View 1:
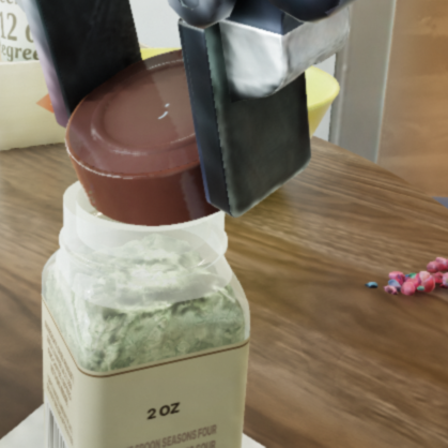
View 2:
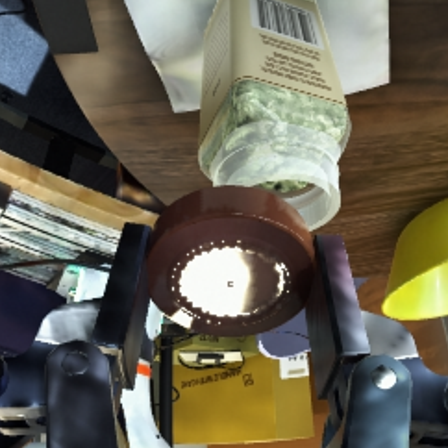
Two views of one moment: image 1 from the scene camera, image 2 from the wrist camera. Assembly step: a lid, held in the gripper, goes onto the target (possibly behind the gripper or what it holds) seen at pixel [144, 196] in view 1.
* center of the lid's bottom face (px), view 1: (182, 151)
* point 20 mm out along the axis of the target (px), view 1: (145, 113)
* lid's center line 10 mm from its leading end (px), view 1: (170, 113)
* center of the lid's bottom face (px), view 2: (230, 253)
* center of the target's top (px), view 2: (279, 209)
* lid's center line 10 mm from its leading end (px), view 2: (231, 278)
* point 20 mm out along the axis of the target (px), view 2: (285, 270)
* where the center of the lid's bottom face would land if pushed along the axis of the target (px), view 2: (229, 205)
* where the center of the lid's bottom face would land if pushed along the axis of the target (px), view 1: (180, 220)

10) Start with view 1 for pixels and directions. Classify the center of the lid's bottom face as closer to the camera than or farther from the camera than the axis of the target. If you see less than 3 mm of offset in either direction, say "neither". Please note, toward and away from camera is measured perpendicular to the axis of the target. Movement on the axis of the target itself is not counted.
closer

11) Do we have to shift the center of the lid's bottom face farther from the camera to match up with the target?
yes

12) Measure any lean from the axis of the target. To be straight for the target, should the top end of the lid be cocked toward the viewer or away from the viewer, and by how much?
Away from the viewer, 18°

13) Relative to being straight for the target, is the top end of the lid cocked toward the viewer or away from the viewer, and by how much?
Toward the viewer, 18°

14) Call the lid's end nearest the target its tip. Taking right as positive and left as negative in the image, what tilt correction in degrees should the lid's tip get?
-17°

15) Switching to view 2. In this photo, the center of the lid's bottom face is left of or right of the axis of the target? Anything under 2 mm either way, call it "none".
left

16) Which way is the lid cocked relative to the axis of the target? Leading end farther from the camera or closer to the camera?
farther

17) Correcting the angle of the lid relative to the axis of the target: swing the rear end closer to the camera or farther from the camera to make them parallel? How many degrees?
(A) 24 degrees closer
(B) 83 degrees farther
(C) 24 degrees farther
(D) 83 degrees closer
C
